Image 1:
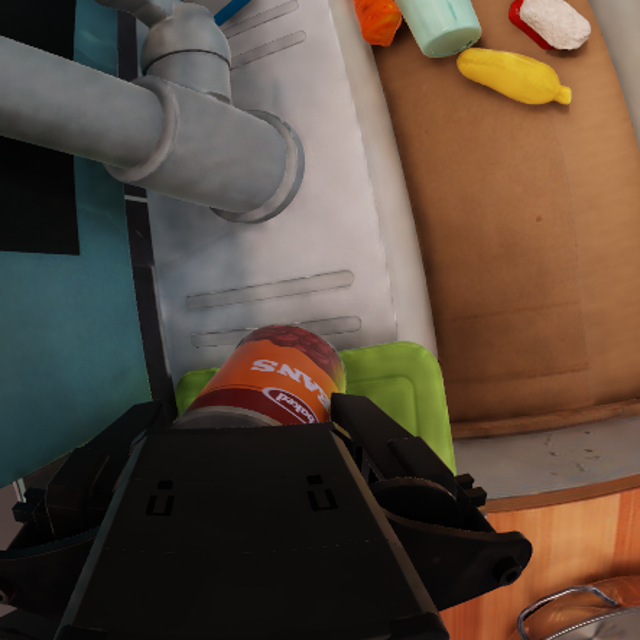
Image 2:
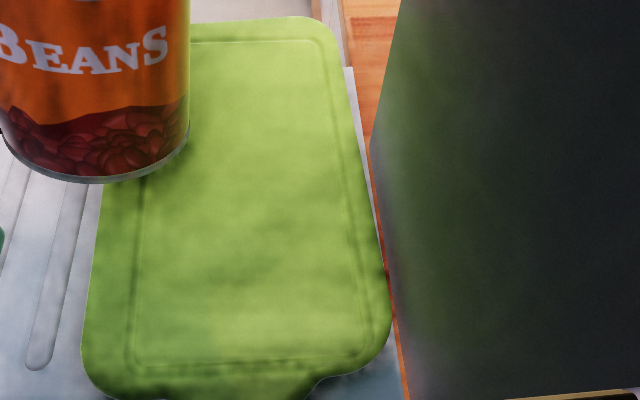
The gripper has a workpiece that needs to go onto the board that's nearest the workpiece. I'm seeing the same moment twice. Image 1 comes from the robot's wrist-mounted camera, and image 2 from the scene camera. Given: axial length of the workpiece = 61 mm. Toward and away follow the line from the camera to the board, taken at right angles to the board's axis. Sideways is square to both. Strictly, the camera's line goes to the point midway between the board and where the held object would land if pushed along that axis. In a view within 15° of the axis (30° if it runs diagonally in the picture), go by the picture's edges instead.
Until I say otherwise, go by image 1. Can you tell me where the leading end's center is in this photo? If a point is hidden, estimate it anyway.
(287, 378)
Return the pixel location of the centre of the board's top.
(289, 450)
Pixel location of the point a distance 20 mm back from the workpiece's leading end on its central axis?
(274, 404)
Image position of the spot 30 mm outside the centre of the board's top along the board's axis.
(254, 480)
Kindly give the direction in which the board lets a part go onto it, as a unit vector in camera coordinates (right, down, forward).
[0.44, 0.06, 0.90]
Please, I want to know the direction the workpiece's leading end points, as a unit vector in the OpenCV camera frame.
[0.23, -0.13, 0.96]
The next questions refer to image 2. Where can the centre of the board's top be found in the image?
(236, 167)
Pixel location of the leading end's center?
(103, 121)
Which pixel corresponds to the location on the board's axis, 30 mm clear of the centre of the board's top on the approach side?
(216, 93)
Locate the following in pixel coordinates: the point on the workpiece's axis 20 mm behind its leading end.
(91, 56)
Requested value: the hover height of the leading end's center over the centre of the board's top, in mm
11
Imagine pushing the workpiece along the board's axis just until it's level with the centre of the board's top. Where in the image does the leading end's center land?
(118, 145)
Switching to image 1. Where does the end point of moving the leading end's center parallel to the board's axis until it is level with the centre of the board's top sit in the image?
(298, 371)
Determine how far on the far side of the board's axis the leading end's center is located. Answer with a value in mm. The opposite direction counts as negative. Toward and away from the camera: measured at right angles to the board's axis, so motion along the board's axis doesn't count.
-26
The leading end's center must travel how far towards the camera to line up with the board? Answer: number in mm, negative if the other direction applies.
-26
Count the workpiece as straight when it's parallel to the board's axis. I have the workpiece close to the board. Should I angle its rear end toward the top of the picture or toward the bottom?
Top
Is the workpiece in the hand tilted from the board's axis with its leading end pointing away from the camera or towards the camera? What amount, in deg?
1° away
